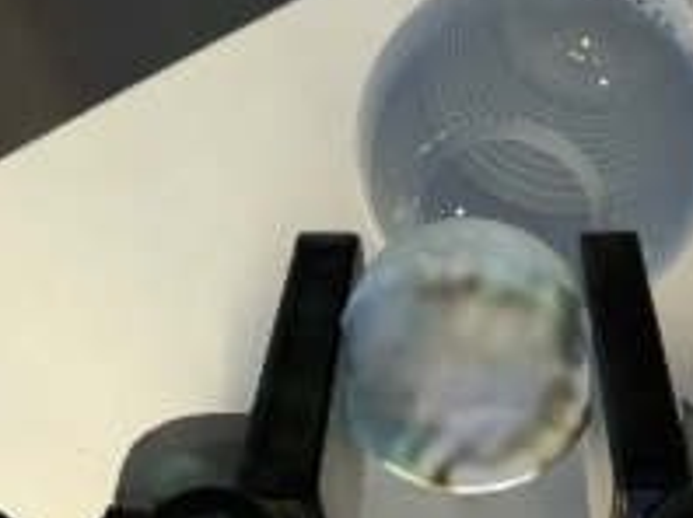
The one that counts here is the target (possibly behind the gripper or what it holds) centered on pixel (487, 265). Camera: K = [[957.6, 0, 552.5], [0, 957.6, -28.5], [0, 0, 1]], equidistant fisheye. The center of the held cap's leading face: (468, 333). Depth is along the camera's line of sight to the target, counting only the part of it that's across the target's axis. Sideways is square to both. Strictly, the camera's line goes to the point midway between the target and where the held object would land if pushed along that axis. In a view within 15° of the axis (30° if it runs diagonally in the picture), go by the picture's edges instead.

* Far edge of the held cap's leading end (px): (430, 433)
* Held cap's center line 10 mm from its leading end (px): (466, 367)
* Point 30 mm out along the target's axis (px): (433, 394)
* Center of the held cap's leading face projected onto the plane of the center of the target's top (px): (488, 282)
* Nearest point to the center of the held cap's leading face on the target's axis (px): (466, 315)
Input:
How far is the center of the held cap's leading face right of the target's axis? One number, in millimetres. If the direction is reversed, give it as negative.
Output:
1
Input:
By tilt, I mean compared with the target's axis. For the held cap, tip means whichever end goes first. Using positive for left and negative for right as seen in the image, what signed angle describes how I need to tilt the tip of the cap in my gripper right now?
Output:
-6°
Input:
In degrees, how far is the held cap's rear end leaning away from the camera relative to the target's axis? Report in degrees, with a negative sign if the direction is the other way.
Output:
-12
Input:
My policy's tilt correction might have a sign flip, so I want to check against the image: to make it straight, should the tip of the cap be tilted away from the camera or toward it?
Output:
The tip should be tilted toward the camera.
